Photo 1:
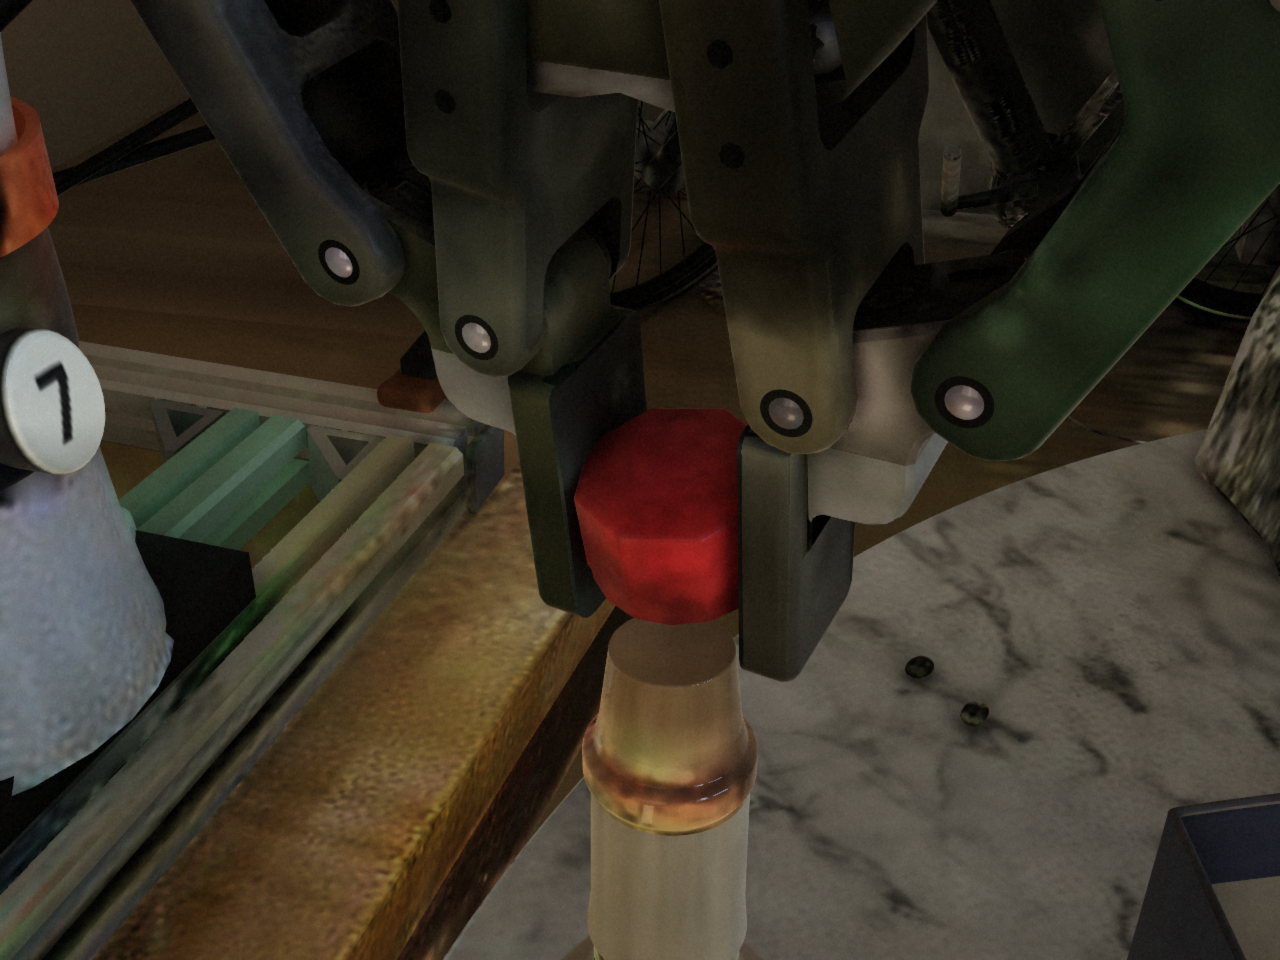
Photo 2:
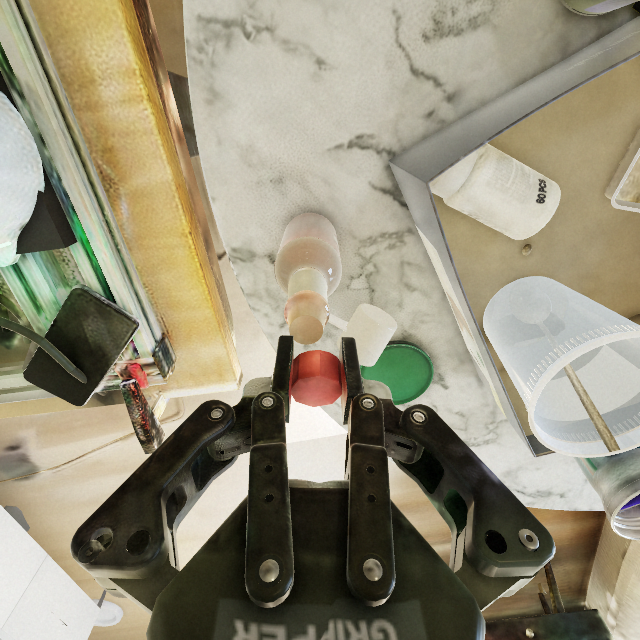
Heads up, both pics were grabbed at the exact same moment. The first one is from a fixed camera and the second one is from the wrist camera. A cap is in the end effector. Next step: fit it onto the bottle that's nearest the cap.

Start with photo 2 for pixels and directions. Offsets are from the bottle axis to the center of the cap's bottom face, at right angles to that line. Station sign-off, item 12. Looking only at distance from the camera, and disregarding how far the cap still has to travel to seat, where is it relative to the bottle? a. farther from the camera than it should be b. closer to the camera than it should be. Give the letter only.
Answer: a

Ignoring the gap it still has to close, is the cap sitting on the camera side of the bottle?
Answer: No

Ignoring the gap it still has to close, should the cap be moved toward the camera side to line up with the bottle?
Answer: Yes

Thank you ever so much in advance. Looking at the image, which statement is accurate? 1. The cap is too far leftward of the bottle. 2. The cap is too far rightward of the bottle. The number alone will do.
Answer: 2

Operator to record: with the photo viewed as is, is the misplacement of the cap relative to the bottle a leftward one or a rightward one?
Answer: Rightward

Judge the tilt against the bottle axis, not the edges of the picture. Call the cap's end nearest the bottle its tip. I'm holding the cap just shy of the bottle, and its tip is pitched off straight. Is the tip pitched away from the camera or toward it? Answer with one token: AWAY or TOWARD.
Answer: TOWARD

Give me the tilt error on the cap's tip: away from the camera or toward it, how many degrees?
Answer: Toward the camera, 14.7°
